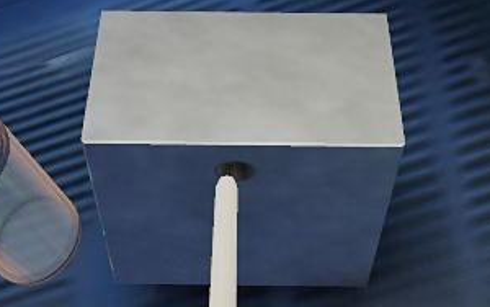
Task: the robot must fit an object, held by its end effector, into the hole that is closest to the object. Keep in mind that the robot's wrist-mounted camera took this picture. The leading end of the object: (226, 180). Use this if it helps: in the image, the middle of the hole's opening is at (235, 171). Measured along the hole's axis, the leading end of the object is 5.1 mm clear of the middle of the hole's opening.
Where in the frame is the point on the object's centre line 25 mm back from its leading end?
(223, 292)
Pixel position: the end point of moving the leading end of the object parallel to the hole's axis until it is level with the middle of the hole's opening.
(227, 159)
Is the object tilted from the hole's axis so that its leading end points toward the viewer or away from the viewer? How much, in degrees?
away, 6°
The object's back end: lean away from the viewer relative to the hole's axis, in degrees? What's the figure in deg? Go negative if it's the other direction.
-6
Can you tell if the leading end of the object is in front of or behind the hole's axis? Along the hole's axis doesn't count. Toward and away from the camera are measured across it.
in front
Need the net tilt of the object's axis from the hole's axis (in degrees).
6°
